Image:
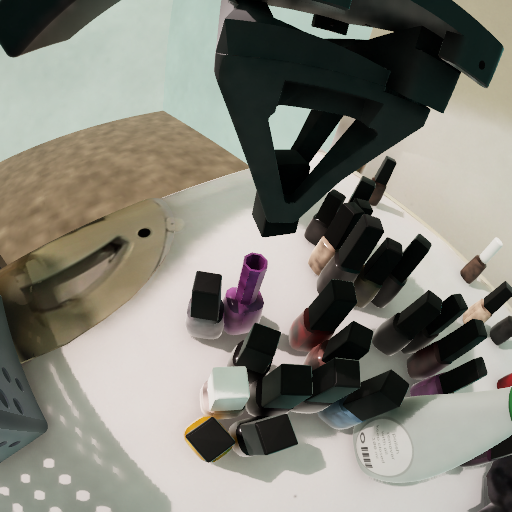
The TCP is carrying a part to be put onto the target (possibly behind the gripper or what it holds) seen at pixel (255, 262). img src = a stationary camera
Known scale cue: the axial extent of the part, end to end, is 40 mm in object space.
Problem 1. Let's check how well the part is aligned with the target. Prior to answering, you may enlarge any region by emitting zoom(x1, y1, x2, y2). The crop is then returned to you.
zoom(160, 130, 350, 320)
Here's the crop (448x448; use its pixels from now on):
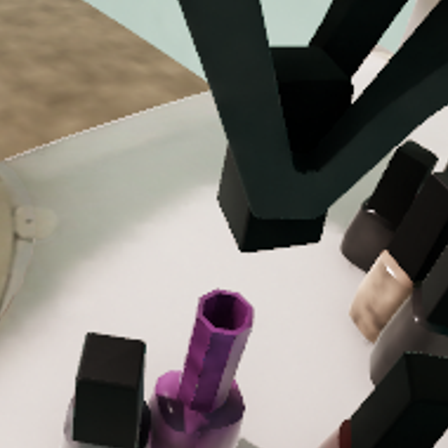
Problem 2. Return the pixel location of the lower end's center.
(267, 218)
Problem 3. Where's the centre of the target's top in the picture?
(226, 311)
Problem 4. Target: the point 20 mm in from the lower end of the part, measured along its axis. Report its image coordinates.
(283, 147)
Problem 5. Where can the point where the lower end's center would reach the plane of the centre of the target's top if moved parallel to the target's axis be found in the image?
(244, 289)
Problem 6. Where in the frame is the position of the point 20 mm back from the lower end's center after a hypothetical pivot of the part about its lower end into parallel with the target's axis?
(290, 147)
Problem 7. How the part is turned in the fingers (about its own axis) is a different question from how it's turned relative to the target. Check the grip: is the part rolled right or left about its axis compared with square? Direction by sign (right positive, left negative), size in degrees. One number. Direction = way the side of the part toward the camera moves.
10
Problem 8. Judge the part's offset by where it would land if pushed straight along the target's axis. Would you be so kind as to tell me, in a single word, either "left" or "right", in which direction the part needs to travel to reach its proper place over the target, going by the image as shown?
left
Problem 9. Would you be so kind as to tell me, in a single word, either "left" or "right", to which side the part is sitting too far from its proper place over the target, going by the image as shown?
right
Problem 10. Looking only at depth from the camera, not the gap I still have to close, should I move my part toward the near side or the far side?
Toward the near side.
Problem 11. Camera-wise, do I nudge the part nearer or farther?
nearer
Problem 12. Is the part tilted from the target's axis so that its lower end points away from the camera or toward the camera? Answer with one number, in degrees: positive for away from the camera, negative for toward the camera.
2
